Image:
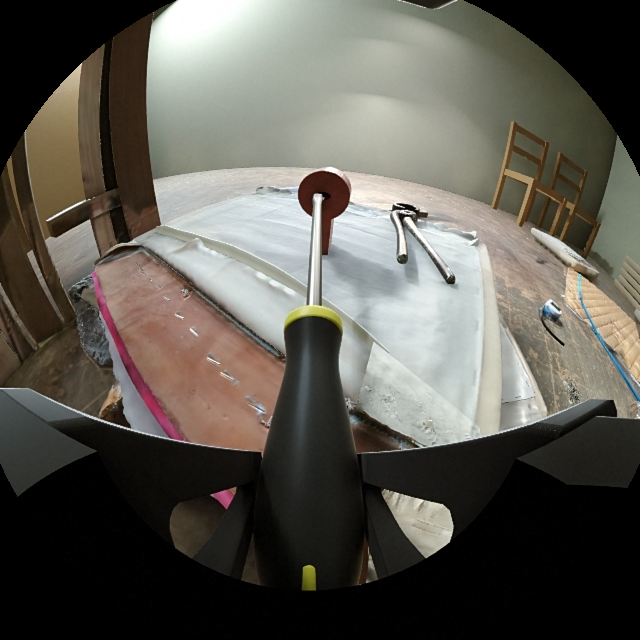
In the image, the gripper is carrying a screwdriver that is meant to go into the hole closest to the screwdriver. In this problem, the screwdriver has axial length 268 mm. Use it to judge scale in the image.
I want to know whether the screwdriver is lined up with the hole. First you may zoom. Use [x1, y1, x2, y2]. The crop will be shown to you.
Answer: [290, 140, 390, 240]
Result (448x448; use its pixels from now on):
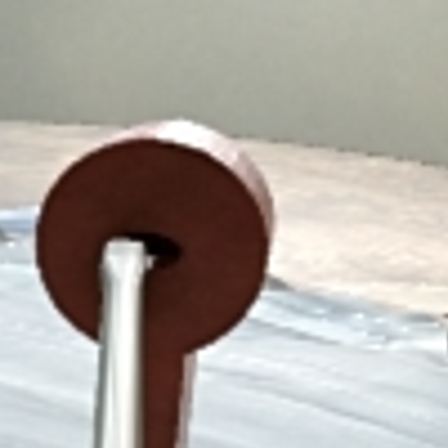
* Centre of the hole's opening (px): [149, 250]
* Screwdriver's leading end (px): [125, 243]
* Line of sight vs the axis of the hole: 15°
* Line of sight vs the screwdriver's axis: 21°
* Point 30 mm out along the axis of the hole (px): [125, 283]
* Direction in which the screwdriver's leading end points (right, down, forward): [0.01, -0.77, 0.64]
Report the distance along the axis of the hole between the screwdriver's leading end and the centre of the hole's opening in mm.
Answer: Unclear from nearly end-on: roughly 0 to 12 mm. A side view would settle it.
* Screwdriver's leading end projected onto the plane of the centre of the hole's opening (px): [126, 242]
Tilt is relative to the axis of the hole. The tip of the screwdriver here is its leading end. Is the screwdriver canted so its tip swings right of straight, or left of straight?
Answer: Left
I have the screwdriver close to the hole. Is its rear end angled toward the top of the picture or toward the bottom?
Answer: Bottom
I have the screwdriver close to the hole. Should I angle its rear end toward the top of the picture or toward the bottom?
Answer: Top
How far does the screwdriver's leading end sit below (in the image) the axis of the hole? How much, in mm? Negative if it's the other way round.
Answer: -2
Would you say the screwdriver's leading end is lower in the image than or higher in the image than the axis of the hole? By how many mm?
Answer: Higher, 2 mm
